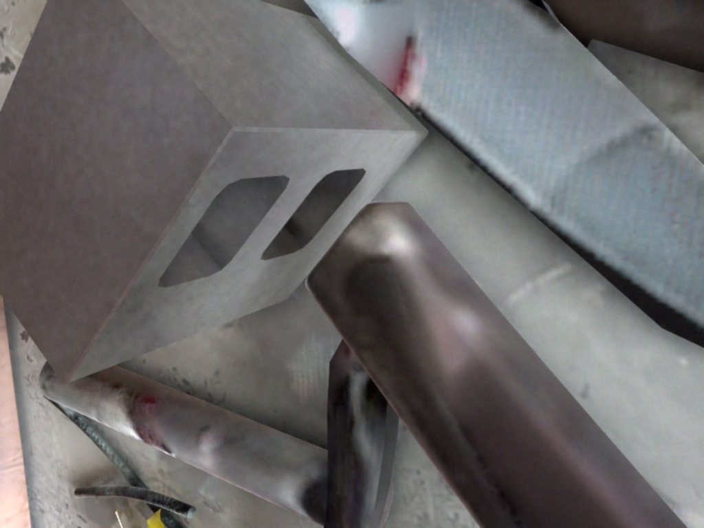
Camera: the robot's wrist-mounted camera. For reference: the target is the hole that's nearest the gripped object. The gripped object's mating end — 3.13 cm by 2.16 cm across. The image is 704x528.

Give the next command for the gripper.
Swing the gripped object's rear end 2° right and 7° away from the camera, pivoting on its leading end. Move the gripped object 4 mm left and 2 mm away from the camera. Then guide it straight in.
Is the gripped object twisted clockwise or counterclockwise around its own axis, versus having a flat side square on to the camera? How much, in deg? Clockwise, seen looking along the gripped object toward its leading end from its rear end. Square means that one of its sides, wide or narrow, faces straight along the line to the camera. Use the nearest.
28° counterclockwise
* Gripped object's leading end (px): (354, 240)
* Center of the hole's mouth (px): (313, 214)
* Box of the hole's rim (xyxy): [253, 167, 371, 263]
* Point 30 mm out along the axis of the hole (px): (389, 300)
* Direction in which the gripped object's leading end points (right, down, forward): [-0.59, -0.74, 0.34]
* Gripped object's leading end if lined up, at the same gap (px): (345, 250)
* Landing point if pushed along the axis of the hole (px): (322, 203)
